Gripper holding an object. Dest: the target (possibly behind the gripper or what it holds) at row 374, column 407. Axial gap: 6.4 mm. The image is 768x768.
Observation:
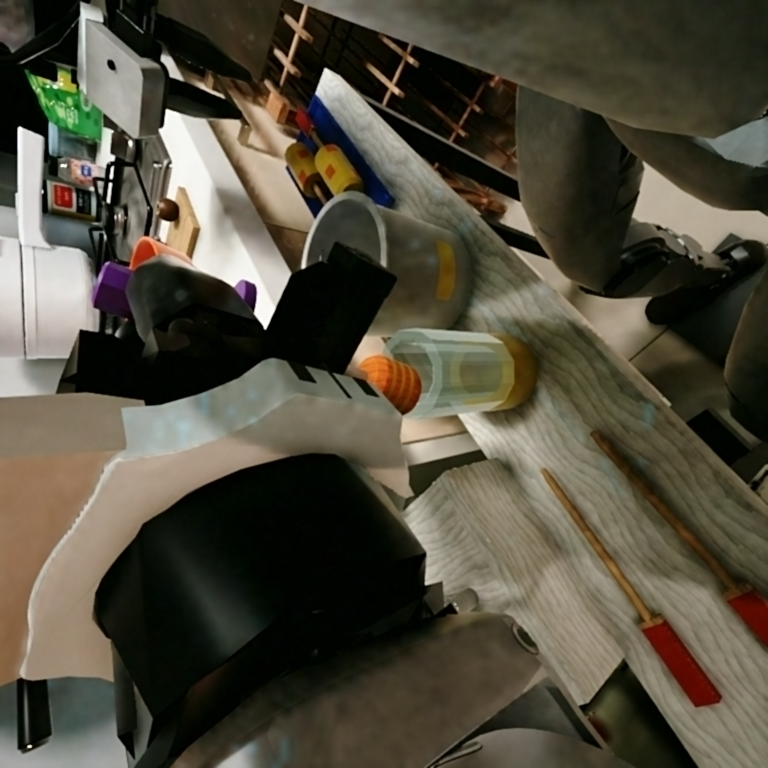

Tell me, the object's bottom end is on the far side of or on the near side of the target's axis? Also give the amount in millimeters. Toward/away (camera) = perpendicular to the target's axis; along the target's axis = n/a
Near side, 5.7 mm
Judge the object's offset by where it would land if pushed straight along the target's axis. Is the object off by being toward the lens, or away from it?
Toward the lens, 5.7 mm.
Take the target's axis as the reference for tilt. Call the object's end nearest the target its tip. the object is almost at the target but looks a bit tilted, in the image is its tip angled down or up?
its tip is angled down.
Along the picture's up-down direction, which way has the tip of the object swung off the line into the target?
Downward
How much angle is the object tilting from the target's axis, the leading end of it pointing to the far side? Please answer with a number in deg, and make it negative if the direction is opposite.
-7
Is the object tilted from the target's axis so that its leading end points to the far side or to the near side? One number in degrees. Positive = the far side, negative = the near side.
-7
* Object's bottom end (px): [407, 393]
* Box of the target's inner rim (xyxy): [385, 340, 432, 407]
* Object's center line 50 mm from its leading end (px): [317, 361]
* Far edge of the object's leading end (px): [393, 395]
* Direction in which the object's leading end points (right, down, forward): [0.80, 0.29, 0.53]
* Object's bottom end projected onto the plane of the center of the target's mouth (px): [416, 393]
